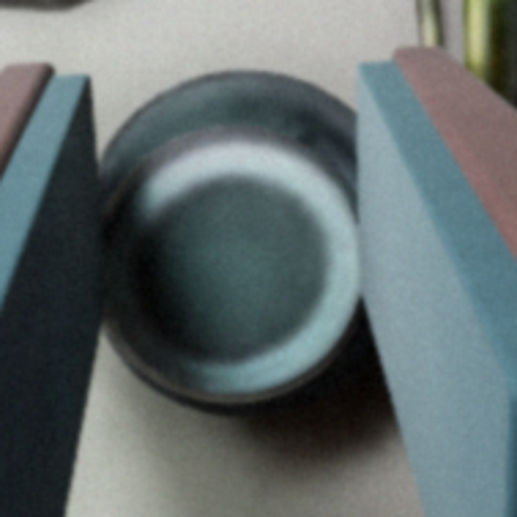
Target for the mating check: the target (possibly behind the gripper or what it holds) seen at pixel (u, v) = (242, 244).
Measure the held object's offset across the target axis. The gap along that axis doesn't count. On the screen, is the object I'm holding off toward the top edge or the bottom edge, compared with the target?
bottom
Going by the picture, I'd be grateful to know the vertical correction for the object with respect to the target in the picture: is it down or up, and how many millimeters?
Up, 1.6 mm
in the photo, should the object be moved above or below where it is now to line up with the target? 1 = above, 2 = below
1
